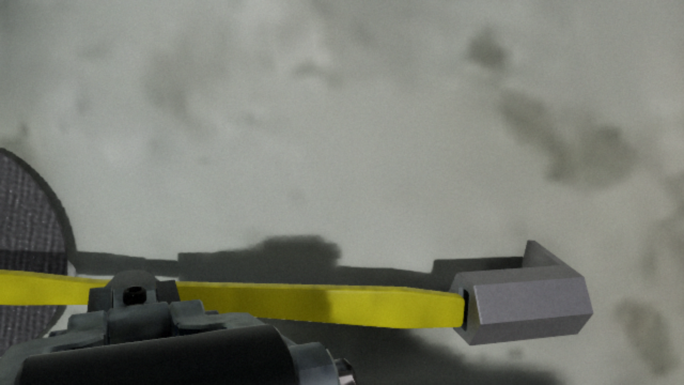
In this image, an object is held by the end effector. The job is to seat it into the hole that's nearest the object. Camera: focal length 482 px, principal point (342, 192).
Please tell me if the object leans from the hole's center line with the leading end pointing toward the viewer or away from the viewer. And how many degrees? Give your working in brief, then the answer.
If it were straight, the object would be seen about 64° from end-on
It's seen about 72° from end-on
Its rear end leans 72 - 64 = 8° away from the viewer, so its leading end points toward the viewer
Answer: 8 degrees toward

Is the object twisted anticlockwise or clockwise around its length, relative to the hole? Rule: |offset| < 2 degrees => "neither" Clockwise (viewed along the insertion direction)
Anticlockwise

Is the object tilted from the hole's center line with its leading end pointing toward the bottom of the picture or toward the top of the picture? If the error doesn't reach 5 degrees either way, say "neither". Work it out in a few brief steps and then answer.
Leading end at (462, 310)
50 mm back along its center line: (312, 302)
If it were straight, that would be at (315, 323)
The difference has a component of 22.0 px toward the top of the picture
At about 3.22 px/mm, that's 22.0 / 3.22 = 6.8 mm
Its rear end leans asin(6.8 / 50) = 8° that way, so its leading end points toward the bottom of the picture
Answer: Down

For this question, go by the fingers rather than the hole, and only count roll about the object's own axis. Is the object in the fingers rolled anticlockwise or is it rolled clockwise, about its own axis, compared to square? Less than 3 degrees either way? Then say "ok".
Anticlockwise

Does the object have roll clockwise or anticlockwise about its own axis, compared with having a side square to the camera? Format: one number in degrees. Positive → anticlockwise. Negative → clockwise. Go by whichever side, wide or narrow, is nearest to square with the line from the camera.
-17

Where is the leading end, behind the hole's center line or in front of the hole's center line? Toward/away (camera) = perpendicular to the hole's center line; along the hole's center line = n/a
In front

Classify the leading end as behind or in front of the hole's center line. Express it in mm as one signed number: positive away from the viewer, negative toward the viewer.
-3.4
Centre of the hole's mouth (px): (462, 308)
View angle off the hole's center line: 64 degrees
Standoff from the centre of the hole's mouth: 2.1 mm
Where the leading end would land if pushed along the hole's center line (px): (467, 310)
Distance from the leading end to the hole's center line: 3.5 mm
